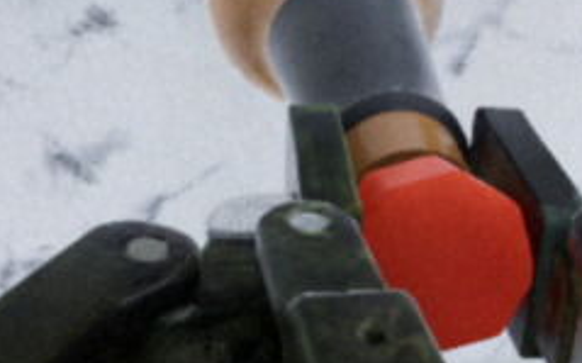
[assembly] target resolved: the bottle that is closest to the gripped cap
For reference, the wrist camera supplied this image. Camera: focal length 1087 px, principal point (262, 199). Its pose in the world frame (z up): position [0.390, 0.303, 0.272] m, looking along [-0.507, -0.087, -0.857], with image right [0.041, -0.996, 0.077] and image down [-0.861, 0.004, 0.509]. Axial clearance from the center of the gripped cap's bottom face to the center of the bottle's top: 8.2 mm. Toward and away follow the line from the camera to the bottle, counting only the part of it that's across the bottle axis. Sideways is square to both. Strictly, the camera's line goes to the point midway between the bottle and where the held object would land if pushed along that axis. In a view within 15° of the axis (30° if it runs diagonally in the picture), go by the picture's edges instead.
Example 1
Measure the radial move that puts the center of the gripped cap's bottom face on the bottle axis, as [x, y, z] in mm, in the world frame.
[0.5, 0.0, 0.0]

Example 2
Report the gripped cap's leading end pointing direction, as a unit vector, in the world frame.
[-0.40, -0.02, -0.92]

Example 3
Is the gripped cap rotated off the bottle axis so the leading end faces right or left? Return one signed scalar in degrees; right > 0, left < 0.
-8

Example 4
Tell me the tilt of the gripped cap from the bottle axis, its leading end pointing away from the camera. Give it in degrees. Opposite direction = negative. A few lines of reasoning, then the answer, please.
Leading end at (421, 244)
10 mm back along its center line: (437, 256)
If it were straight, that would be at (436, 285)
The difference has a component of 23.4 px towards the camera
At about 6.18 px/mm, that's 23.4 / 6.18 = 3.8 mm
Its back end leans asin(3.8 / 10) = 22° that way, so its leading end points away from the camera
So: 22

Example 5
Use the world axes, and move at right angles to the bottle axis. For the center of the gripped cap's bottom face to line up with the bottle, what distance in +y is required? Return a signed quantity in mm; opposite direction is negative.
0.0

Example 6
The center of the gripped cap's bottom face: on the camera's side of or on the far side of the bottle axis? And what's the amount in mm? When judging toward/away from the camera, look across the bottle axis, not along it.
far side, 0.4 mm

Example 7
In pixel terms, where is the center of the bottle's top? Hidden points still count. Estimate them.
(409, 210)

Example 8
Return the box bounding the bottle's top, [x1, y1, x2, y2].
[341, 150, 479, 267]

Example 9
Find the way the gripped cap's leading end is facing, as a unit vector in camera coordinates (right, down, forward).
[-0.06, -0.12, 0.99]

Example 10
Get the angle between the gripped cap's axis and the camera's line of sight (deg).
15°

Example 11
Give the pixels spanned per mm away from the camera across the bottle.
5.8

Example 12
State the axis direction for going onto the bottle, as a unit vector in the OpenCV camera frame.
[-0.08, -0.51, 0.86]

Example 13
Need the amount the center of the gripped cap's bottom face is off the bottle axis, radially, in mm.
0.5 mm
